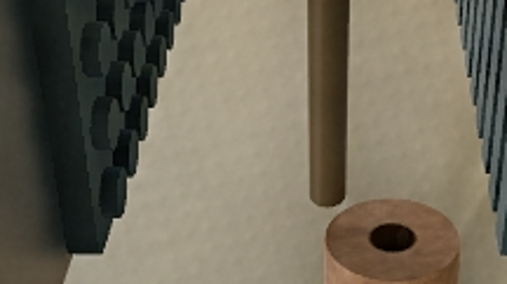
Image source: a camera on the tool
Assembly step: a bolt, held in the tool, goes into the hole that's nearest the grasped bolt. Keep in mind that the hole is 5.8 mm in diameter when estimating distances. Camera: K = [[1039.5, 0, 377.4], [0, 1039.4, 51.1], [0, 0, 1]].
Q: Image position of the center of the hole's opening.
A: (392, 237)
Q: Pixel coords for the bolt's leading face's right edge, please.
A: (346, 196)
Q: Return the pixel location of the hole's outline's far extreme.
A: (391, 223)
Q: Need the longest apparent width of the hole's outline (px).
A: 45 px
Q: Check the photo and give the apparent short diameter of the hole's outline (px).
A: 28 px
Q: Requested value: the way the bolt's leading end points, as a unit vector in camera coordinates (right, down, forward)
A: [-0.03, 0.81, 0.59]
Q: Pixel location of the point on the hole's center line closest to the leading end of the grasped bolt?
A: (393, 207)
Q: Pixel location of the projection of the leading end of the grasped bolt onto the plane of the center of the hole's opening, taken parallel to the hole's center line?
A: (327, 226)
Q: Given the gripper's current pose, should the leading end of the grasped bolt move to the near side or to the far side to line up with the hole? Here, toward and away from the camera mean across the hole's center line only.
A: near side
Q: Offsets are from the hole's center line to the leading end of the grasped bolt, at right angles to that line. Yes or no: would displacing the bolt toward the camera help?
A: Yes
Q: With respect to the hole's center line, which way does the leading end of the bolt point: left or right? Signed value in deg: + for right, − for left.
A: -0.5
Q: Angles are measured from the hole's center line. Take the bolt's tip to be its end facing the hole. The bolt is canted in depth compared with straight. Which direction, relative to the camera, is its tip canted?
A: Away from the camera
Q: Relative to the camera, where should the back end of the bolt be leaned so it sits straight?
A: Away from the camera
